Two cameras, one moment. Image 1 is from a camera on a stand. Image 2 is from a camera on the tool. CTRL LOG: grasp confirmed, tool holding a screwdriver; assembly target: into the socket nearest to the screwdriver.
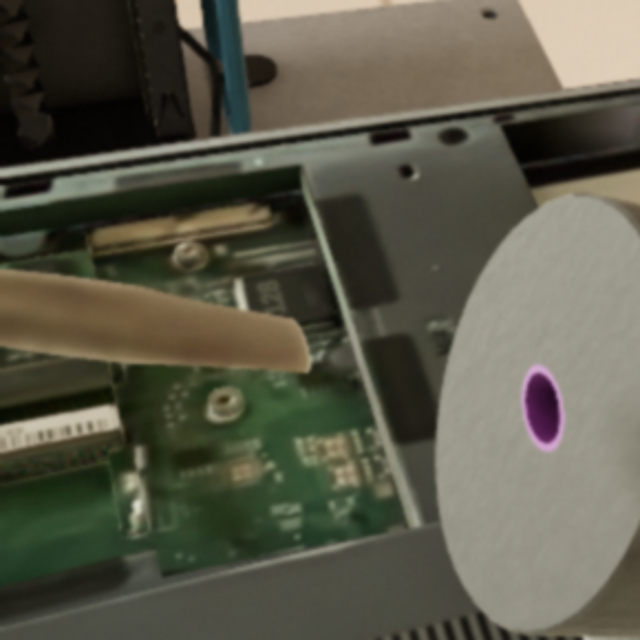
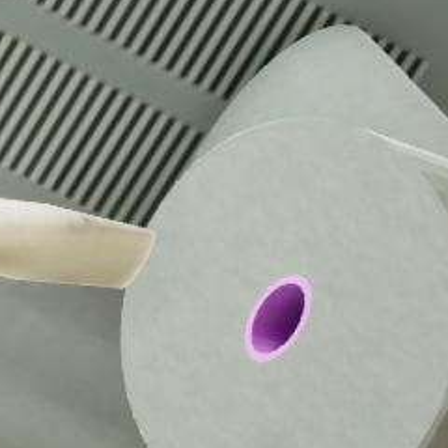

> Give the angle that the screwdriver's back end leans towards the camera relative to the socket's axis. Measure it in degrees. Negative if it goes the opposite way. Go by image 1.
5
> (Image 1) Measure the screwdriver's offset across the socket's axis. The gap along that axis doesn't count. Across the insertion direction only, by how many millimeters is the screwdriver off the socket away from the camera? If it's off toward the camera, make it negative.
+1.3 mm
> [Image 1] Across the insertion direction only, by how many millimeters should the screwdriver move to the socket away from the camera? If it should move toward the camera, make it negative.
-1.3 mm
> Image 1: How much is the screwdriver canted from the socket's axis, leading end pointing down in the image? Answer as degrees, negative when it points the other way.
-1
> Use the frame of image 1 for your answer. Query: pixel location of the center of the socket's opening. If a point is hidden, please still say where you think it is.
(542, 407)
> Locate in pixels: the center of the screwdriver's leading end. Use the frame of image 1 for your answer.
(301, 345)
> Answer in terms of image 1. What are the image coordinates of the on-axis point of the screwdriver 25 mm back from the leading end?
(43, 313)
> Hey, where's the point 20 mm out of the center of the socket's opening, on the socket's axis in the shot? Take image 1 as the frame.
(373, 386)
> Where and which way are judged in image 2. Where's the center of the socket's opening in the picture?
(277, 318)
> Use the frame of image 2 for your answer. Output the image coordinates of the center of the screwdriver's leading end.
(138, 259)
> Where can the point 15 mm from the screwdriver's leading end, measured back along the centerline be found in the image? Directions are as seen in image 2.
(40, 244)
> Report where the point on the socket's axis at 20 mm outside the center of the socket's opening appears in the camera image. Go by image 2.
(163, 286)
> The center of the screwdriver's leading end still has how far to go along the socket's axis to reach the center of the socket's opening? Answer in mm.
27.7 mm
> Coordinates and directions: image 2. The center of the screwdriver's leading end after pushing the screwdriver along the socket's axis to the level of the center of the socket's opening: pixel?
(300, 305)
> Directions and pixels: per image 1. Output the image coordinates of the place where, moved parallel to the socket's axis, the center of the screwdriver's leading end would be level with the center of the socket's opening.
(540, 378)
